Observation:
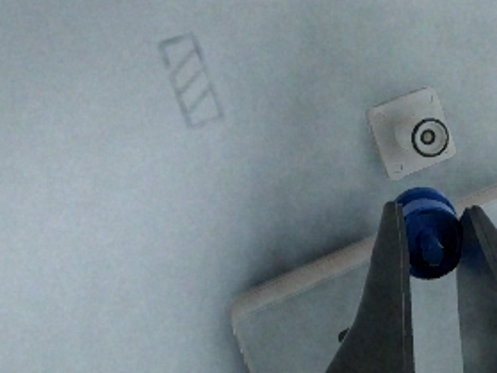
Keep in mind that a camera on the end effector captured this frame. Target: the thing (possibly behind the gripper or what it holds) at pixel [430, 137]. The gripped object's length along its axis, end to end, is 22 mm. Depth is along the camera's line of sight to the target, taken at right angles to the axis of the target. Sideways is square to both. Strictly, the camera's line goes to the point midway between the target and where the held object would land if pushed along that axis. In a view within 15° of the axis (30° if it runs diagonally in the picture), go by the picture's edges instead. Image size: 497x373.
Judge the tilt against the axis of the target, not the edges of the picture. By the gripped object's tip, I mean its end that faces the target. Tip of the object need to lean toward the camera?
Yes

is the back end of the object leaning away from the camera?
no

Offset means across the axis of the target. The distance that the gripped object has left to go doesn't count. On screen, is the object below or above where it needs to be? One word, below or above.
below

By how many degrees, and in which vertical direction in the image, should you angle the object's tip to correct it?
7.2° down

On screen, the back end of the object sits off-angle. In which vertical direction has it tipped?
Down

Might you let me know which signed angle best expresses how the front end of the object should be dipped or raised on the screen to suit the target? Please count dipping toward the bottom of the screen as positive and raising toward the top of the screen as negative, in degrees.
+7.2°
